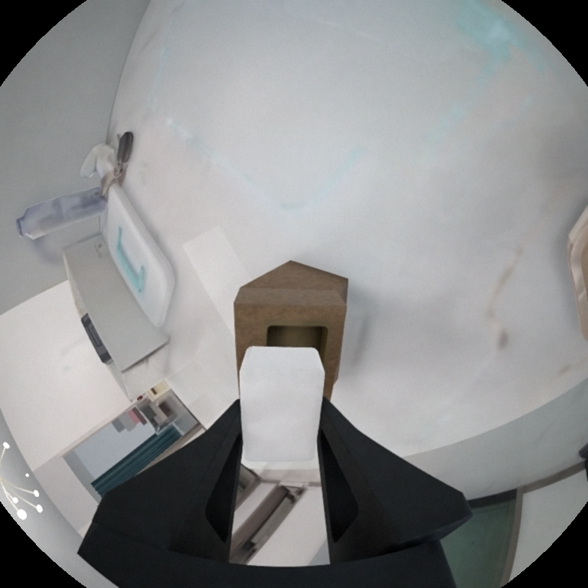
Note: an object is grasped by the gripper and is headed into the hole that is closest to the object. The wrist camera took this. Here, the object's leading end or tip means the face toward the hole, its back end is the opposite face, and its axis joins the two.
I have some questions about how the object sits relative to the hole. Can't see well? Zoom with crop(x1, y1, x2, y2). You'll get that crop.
crop(140, 280, 370, 510)
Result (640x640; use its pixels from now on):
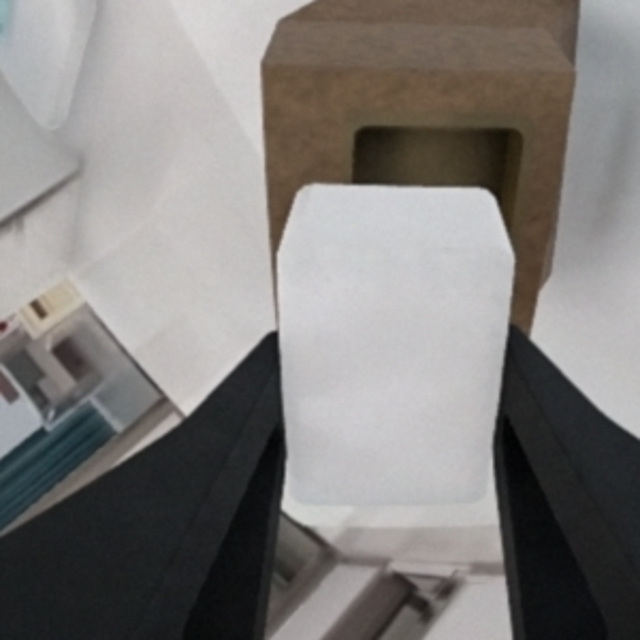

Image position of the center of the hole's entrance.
(428,239)

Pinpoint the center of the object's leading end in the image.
(389,319)

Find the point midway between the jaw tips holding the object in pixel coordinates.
(390,356)

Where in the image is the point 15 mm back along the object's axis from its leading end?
(389,370)

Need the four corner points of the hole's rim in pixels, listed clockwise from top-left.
(347,124), (525,128), (495,328), (347,328)

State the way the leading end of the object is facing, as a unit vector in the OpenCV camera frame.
[-0.05, -0.18, 0.98]

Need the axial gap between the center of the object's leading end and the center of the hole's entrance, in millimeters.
31.4

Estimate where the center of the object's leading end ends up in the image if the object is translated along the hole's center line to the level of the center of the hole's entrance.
(385,220)

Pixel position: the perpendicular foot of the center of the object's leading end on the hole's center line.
(441,338)

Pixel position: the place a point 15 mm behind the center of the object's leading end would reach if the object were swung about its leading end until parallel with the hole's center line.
(391,380)

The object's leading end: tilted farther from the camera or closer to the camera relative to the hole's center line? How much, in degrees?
9° farther

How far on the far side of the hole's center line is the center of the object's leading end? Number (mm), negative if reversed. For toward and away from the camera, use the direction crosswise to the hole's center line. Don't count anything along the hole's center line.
-5.9

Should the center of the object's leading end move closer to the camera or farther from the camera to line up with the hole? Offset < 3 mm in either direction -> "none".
farther

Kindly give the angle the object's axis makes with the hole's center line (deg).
9
